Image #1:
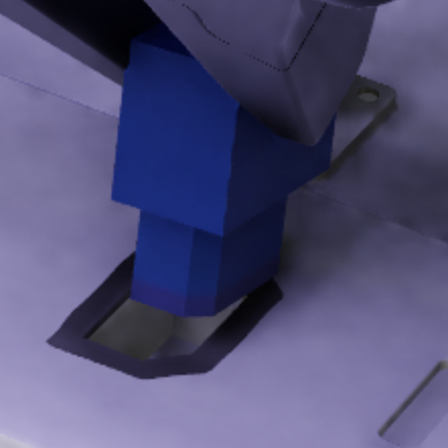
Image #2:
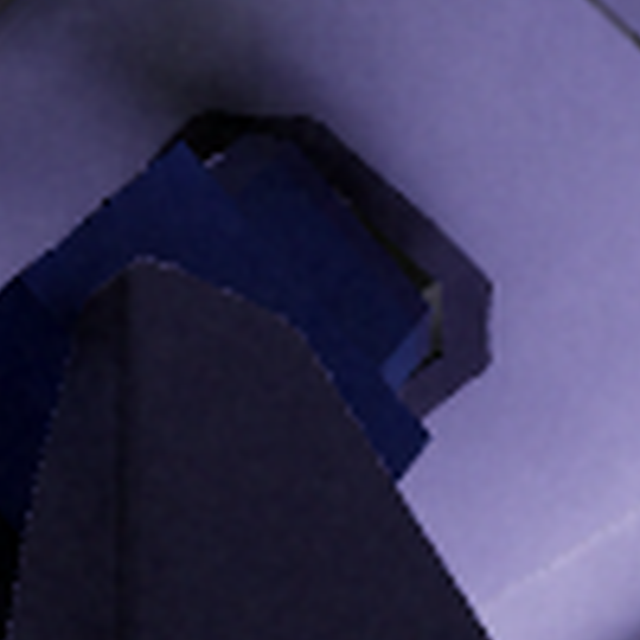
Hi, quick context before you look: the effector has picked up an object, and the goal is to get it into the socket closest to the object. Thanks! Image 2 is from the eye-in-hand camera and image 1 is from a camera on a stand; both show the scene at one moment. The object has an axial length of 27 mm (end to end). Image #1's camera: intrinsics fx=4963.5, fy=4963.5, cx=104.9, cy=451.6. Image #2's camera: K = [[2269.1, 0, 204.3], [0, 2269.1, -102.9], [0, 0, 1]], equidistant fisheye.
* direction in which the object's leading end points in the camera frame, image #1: [-0.09, 0.89, 0.45]
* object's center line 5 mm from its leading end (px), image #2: (280, 296)
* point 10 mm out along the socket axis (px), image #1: (182, 220)
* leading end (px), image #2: (318, 257)
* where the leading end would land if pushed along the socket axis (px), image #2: (329, 229)
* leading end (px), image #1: (209, 283)
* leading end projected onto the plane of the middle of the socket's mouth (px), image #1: (207, 307)
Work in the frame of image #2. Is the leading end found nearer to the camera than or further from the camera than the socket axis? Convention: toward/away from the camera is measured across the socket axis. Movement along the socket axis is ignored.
nearer
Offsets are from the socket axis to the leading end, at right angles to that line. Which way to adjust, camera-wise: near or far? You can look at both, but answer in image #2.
Far.
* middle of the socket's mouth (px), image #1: (176, 304)
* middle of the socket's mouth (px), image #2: (315, 267)
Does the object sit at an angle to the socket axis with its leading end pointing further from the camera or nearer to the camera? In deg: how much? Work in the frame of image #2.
1° further
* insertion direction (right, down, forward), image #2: [0.28, -0.42, 0.86]
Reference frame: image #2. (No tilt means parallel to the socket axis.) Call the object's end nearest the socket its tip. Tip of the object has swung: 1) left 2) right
2
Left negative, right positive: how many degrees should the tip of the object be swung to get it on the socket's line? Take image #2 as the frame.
-12°
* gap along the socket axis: 2.9 mm
